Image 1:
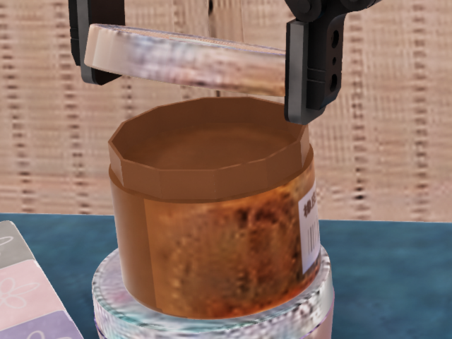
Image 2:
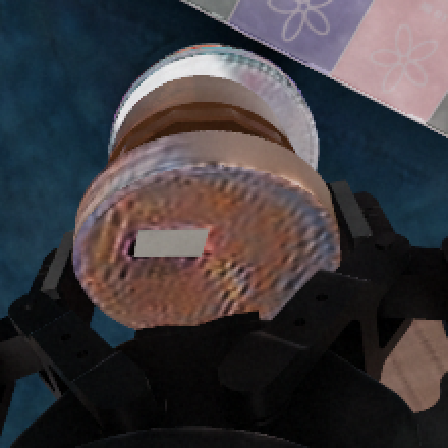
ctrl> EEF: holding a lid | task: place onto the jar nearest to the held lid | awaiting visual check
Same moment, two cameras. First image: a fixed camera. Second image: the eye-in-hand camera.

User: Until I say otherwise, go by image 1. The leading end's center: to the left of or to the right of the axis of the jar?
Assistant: left
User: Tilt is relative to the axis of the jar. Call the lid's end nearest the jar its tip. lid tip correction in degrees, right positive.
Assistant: 14
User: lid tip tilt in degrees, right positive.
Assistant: -14
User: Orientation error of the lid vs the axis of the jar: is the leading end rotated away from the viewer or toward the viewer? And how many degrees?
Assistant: 15° toward
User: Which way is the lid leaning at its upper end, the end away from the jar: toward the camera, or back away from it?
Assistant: Back away from it
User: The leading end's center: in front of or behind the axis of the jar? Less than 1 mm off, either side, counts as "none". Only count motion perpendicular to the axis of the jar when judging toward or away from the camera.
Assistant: in front
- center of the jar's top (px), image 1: (208,131)
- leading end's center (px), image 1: (196,79)
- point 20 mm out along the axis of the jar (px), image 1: (203,82)
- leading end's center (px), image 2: (204,233)
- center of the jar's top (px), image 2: (204,217)
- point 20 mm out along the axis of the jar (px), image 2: (206,241)
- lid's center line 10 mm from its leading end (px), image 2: (205,256)
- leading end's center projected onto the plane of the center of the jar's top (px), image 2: (202,206)
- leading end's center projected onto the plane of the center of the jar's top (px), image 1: (201,135)
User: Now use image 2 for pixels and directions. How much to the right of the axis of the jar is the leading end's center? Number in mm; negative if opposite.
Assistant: 0
